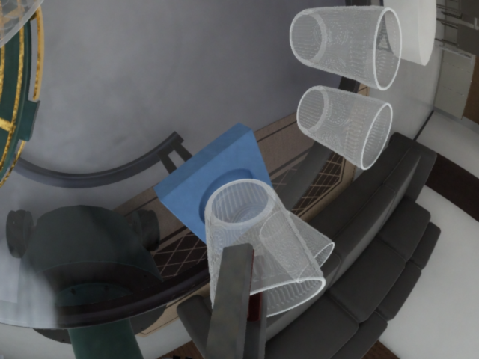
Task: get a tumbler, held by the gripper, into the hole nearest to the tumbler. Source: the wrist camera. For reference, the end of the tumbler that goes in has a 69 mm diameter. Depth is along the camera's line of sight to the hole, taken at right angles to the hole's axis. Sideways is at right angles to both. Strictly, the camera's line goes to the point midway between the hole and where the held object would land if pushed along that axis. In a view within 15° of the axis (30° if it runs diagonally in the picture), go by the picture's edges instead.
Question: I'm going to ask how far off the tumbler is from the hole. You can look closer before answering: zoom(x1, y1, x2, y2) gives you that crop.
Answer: zoom(110, 109, 360, 359)
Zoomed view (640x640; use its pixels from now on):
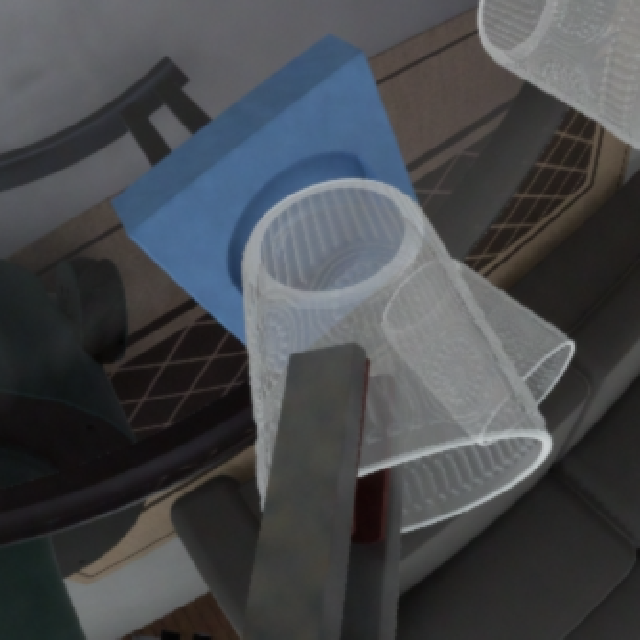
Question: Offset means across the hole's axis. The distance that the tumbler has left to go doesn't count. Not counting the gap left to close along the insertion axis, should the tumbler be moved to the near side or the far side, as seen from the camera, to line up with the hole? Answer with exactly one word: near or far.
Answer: far
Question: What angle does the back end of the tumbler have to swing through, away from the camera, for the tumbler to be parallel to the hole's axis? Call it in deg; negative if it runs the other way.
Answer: 8
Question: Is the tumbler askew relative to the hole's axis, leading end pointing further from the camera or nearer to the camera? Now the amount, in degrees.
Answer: further, 8°
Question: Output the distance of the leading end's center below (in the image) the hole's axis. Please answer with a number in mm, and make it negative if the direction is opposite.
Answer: -3.7
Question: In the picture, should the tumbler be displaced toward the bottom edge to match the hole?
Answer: Yes
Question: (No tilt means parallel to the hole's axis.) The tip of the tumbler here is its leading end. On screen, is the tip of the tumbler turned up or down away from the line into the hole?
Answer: up
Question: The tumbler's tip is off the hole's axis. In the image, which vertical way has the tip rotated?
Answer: Up
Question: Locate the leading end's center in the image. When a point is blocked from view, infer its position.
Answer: (334, 244)
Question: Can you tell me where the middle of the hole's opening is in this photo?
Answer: (310, 234)
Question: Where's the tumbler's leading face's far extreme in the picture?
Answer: (370, 285)
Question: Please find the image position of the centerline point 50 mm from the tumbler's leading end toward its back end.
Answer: (370, 360)
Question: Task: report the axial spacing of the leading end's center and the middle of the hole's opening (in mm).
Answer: 20.5 mm
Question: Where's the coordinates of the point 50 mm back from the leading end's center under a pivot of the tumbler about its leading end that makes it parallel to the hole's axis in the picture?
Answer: (425, 331)
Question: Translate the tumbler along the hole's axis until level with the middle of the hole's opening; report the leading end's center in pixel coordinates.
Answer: (303, 214)
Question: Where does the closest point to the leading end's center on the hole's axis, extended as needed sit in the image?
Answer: (339, 263)
